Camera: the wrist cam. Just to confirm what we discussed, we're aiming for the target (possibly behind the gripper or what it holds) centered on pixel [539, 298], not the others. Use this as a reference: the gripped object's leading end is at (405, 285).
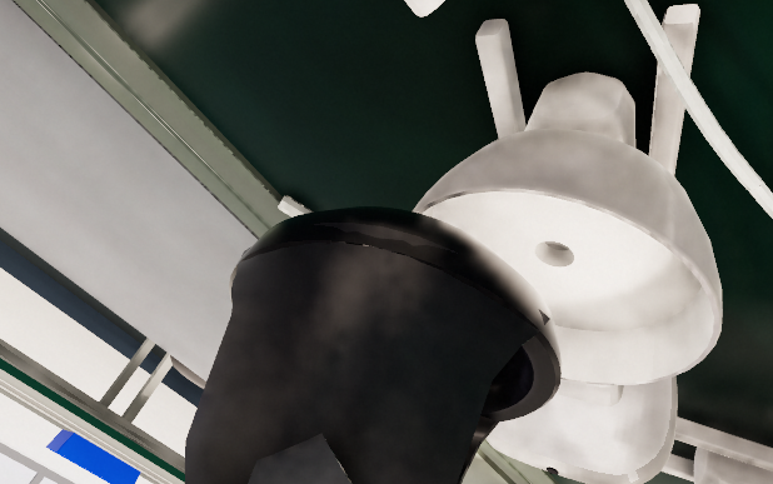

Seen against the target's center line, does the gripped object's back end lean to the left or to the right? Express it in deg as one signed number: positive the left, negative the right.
-7
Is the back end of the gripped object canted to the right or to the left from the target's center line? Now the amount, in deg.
7° right
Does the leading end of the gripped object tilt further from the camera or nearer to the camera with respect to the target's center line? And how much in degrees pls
1° further
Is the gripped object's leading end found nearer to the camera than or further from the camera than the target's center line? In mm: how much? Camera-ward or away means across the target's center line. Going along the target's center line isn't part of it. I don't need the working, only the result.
7.2 mm nearer
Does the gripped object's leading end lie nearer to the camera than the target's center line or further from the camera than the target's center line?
Nearer
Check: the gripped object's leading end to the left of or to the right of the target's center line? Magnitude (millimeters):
36.1 mm left
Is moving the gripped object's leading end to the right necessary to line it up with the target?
Yes
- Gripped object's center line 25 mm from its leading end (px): (379, 366)
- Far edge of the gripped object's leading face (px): (395, 338)
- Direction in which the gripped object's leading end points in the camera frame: [0.29, -0.76, 0.58]
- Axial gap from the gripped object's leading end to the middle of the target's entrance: 17.1 mm
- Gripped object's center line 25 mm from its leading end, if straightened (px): (367, 362)
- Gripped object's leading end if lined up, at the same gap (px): (524, 347)
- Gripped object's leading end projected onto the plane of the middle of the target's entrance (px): (426, 240)
